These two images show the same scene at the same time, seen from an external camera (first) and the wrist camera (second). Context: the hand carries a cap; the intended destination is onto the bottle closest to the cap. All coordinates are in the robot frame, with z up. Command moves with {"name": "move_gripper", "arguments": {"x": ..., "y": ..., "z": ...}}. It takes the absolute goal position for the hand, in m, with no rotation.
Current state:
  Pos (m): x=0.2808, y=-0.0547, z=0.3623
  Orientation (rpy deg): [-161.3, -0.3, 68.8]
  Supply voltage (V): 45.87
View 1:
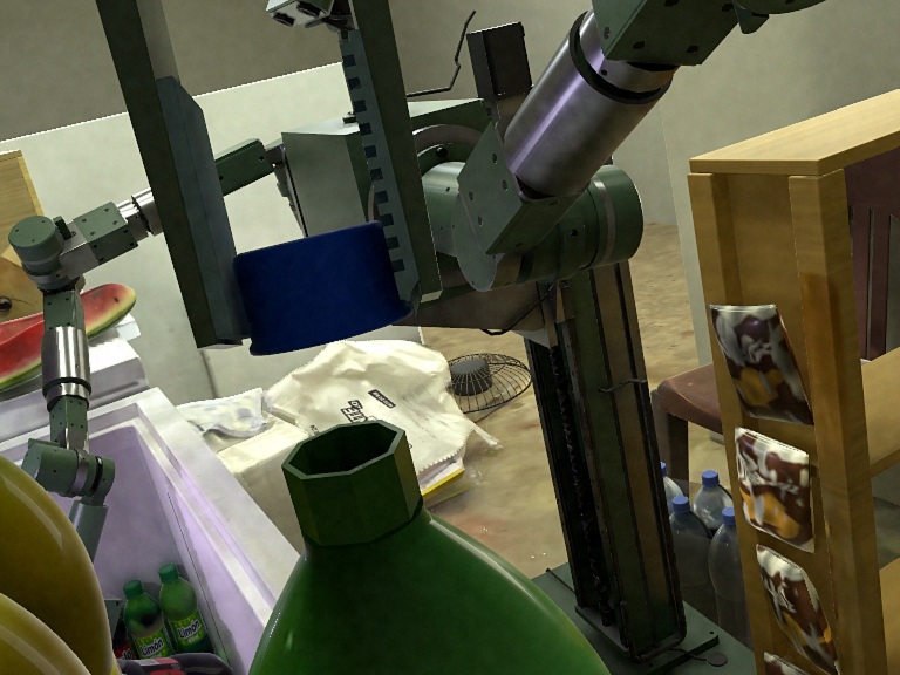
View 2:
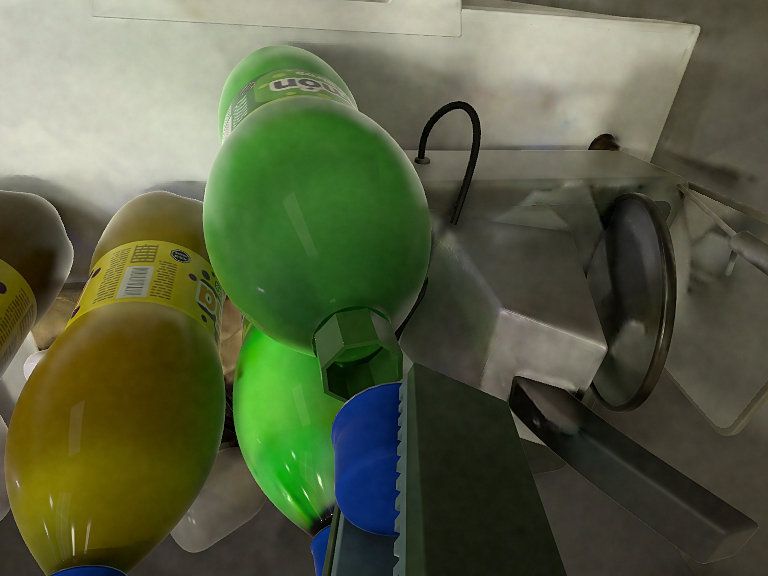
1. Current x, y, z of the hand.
x=0.2808, y=-0.0547, z=0.3623
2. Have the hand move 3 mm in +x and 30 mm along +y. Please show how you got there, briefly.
Now at x=0.2808, y=-0.0547, z=0.3623
Move by x=0.0030, y=0.0300, z=0.0000
x: 0.2808 + 0.0030 = 0.2838
y: -0.0547 + 0.0300 = -0.0247
z: 0.3623 + 0.0000 = 0.3623
So: {"name": "move_gripper", "arguments": {"x": 0.2838, "y": -0.0247, "z": 0.3623}}
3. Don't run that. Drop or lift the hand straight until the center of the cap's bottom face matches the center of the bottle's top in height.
{"name": "move_gripper", "arguments": {"x": 0.2808, "y": -0.0547, "z": 0.3380}}
